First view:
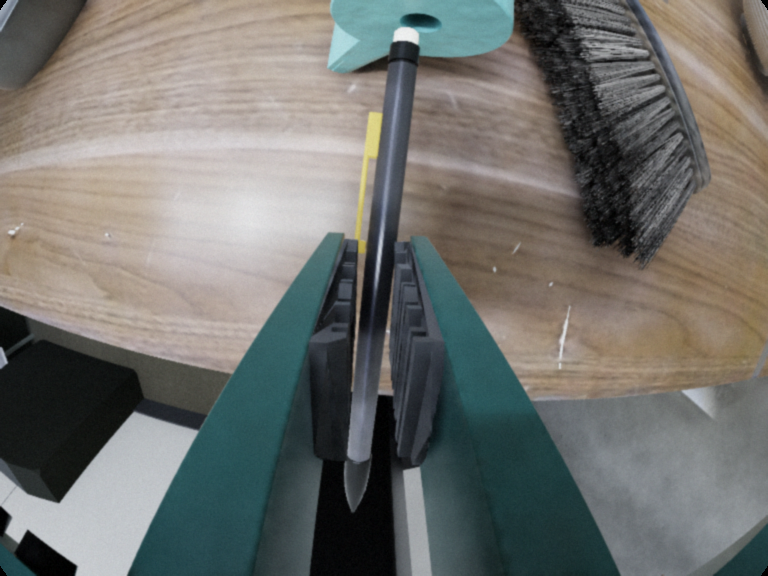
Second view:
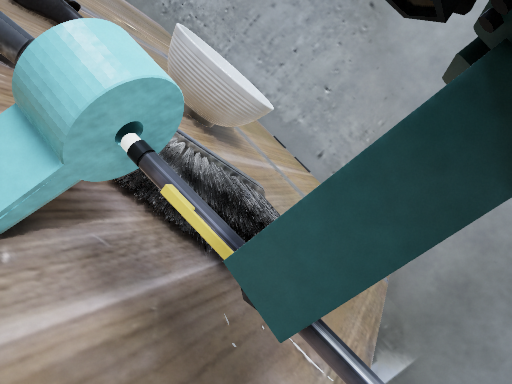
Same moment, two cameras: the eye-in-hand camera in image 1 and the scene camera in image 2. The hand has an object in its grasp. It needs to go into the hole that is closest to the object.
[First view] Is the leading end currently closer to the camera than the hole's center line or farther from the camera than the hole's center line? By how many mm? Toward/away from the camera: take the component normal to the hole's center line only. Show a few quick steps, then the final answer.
The first view: leading end at [407, 31], hole at [420, 23]
The second view: leading end at [127, 139], hole at [129, 133]
Let g be the gap along the axis, d the offset away from the first view's camera, and s the offset to the right in the first view
s ≈ -3.2 mm
In the first view it looks 2.7 mm out along the axis: 0.87 g + 0.49 d + 0.01 s = 2.7
In the second view it looks -1.7 mm across the axis (right is positive): -0.89 d + 0.47 s = -1.7
Solving: g = 3.0 mm, d = 0.2 mm
=> farther, 0.2 mm
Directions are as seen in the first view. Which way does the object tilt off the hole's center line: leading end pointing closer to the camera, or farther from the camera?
farther
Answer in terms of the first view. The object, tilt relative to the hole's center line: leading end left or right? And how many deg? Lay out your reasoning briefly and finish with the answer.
Leading end at [407, 31]
50 mm back along its center line: [384, 221]
If it were straight, that would be at [383, 220]
The difference has a component of 1.5 px right
At about 4.14 px/mm, that's 1.5 / 4.14 = 0.4 mm
Its rear end leans asin(0.4 / 50) = 0° that way
=> 0°
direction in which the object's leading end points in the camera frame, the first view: [0.11, -0.96, -0.25]
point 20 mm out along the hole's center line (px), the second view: [164, 174]
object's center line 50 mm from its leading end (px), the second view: [231, 246]
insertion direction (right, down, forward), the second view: [-0.66, -0.70, 0.26]
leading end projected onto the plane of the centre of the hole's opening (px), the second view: [122, 133]
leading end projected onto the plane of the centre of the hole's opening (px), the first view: [408, 22]
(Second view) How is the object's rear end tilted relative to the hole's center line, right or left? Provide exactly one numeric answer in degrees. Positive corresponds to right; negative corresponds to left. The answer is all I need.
+3
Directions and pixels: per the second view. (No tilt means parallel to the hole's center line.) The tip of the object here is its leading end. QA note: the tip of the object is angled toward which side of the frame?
Left
